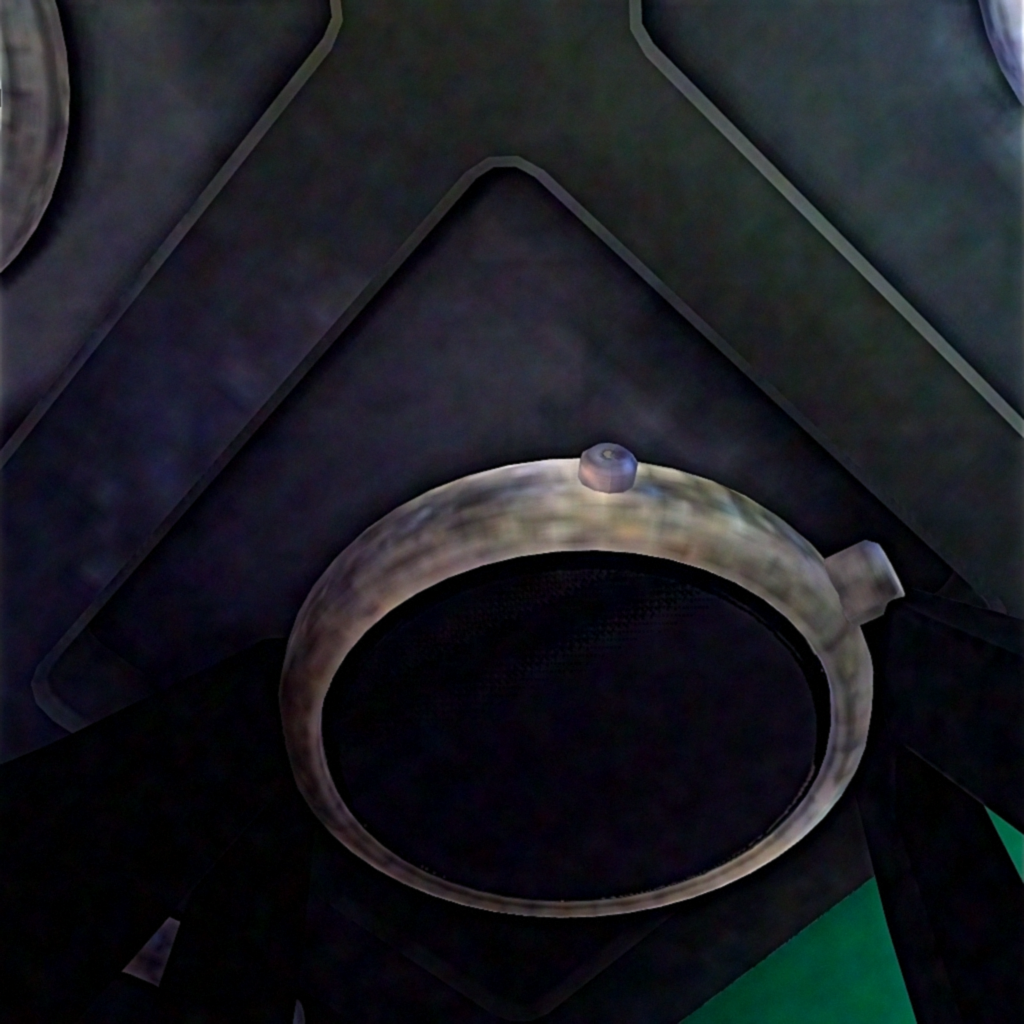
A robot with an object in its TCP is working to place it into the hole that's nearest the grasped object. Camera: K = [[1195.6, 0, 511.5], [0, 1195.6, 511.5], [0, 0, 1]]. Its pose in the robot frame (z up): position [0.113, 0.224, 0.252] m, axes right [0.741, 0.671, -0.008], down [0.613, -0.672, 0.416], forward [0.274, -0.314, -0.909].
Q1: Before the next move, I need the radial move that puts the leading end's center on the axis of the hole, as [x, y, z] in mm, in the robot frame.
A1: [-0.8, -6.2, 0.0]
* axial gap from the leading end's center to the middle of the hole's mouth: 8.6 mm

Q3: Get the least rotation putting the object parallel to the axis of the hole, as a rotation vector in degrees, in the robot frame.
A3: [-8, -9, 0]

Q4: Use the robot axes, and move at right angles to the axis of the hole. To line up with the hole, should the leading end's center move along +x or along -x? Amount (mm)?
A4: -x, 0.8 mm

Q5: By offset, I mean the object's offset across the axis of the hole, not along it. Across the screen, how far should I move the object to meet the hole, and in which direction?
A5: 4.9 mm to the left

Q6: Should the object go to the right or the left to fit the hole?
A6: It should go to the left.

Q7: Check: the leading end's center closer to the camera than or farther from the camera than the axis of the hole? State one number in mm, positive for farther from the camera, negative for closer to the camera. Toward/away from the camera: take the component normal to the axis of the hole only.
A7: -3.9

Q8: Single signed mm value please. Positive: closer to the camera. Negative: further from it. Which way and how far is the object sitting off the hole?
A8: 3.9
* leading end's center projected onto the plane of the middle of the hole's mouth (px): (567, 622)

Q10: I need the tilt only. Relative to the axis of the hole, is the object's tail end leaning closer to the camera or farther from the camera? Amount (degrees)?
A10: farther, 12 degrees

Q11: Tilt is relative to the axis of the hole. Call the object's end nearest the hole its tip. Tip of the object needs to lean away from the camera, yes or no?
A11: Yes

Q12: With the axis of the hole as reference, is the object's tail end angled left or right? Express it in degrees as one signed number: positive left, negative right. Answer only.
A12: -1
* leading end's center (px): (571, 675)
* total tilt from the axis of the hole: 12 degrees
